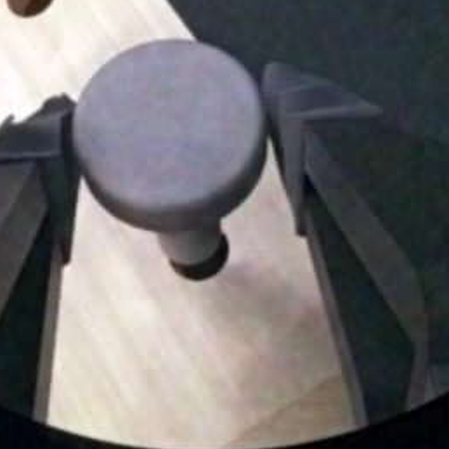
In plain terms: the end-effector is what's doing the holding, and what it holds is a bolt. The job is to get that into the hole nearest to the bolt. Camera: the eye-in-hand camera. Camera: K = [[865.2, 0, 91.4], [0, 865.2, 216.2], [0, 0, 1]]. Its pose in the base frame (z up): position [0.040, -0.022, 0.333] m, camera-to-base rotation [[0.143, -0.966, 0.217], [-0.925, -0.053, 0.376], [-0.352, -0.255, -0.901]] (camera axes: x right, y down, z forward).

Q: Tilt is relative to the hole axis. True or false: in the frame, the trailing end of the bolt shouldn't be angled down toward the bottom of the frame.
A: False
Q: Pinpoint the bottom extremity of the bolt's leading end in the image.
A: (190, 265)
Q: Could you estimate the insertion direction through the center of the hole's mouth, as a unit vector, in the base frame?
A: [0.00, 0.00, -1.00]
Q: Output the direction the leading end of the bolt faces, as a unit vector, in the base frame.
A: [-0.14, 0.16, -0.98]
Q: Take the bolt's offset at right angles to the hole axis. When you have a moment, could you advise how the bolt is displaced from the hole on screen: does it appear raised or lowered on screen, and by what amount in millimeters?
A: Lowered, 1 mm
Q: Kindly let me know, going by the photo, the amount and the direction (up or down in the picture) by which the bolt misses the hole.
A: Down, 1 mm
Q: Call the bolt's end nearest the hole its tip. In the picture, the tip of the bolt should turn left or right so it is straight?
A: right
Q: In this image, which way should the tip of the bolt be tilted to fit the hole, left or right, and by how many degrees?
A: Right, 11 degrees
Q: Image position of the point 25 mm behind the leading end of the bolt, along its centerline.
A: (180, 190)
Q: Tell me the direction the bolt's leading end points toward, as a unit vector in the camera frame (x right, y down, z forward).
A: [0.17, 0.38, 0.91]
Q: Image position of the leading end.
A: (189, 235)
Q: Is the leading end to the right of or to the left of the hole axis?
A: right
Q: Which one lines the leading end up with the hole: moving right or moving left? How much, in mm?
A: left, 3 mm
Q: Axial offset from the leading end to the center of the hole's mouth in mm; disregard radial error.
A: 19 mm
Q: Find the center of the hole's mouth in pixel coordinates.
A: (197, 249)
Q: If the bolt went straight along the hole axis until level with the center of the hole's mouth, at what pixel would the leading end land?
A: (208, 253)
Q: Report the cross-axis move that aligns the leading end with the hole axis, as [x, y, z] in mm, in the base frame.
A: [0.7, 2.8, 0.0]
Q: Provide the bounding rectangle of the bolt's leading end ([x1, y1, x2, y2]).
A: [157, 206, 221, 265]
